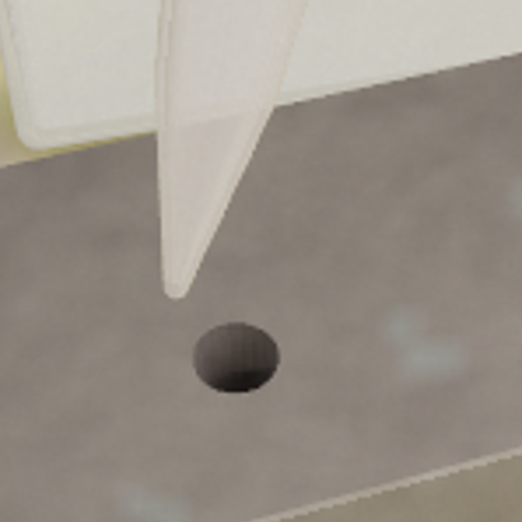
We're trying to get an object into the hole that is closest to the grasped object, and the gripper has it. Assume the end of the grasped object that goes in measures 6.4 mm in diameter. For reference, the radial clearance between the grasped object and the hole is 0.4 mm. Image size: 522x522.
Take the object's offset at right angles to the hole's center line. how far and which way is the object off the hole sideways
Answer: 5 mm left
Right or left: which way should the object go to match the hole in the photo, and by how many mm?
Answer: Right, 5 mm
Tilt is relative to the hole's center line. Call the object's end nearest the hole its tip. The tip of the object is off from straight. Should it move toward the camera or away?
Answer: toward
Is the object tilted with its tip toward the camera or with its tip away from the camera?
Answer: It's tilted 16° with its tip away from the camera.
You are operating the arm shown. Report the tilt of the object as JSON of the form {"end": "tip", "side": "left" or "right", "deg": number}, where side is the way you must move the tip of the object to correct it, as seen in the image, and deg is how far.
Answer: {"end": "tip", "side": "right", "deg": 6}
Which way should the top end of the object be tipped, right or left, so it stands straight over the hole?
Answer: It should be tipped left.
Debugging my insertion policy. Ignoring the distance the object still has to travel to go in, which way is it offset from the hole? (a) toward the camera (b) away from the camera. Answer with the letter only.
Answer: b
